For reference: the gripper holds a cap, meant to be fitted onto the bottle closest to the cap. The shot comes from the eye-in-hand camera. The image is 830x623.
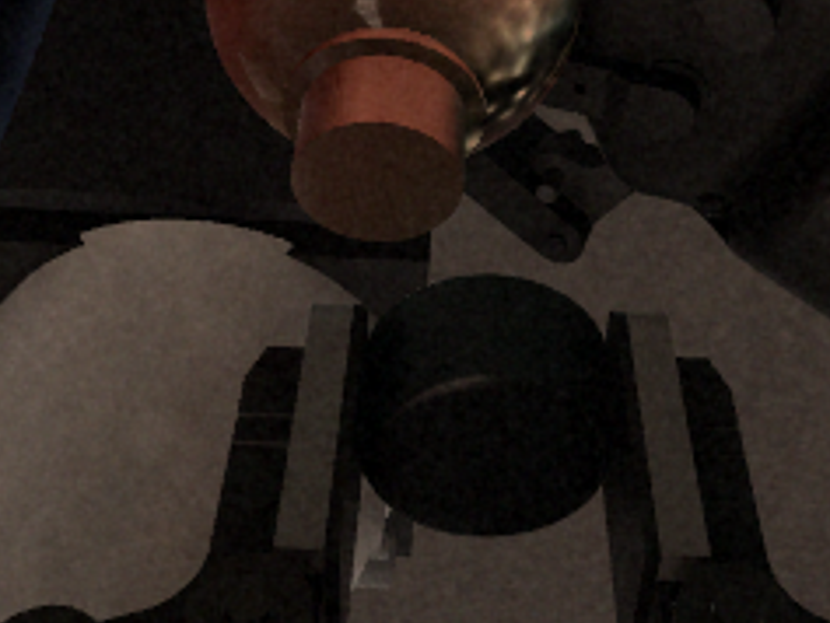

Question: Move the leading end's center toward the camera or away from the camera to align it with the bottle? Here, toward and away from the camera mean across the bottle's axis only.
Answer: Away

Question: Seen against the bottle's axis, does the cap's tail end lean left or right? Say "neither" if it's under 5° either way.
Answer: neither

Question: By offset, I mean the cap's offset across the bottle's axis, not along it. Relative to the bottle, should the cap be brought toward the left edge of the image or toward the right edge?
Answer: It should be brought toward the left edge.

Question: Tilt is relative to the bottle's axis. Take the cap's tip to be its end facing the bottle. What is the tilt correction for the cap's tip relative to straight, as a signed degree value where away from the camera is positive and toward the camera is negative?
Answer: -7°

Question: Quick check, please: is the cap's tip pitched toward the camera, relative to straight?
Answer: No

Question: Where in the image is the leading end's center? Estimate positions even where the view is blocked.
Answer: [486, 360]

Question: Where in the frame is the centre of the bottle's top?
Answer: [377, 184]

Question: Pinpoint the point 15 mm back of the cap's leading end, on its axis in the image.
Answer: [485, 455]

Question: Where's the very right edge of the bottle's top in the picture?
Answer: [464, 188]

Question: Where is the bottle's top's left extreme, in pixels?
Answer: [289, 180]

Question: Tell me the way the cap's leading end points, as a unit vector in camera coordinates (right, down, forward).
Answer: [-0.01, -0.58, 0.82]

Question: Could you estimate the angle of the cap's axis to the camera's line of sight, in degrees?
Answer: 47°

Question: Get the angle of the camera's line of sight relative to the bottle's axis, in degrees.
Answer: 47°

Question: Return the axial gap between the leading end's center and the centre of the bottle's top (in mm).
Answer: 31.3 mm

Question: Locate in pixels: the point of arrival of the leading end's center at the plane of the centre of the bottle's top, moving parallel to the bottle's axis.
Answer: [488, 182]

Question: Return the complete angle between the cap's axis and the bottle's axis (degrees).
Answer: 7°
